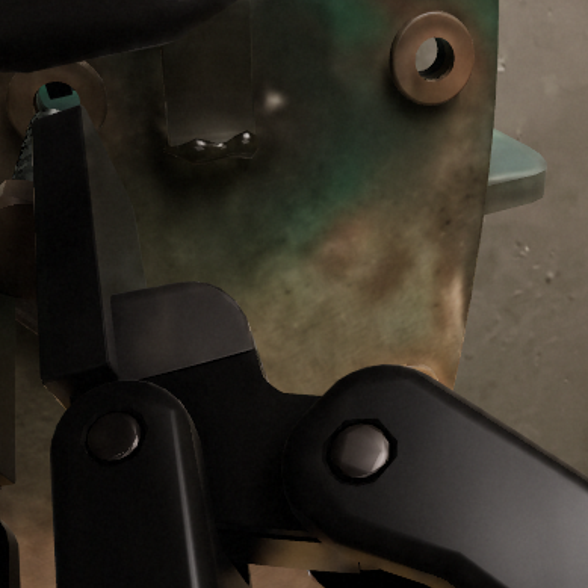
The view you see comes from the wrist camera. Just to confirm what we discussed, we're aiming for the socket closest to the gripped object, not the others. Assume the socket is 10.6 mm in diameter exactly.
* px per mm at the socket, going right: 4.3
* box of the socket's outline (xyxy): [32, 81, 80, 127]

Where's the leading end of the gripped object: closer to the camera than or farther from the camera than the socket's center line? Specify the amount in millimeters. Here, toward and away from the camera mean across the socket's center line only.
closer, 4.1 mm

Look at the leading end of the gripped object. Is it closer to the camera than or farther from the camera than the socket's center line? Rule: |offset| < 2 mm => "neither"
closer
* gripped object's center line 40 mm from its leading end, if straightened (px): [29, 221]
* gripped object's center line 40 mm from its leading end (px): [31, 229]
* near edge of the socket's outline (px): [62, 82]
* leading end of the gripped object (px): [51, 130]
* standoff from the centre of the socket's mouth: 31.4 mm
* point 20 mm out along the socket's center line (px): [49, 131]
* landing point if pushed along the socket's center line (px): [62, 88]

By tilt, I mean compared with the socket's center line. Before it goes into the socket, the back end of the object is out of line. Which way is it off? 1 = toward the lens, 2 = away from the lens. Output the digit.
2

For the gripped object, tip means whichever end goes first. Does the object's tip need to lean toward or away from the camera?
It needs to lean away from the camera.

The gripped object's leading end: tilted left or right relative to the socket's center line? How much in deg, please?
left, 1°
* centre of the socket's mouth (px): [56, 104]
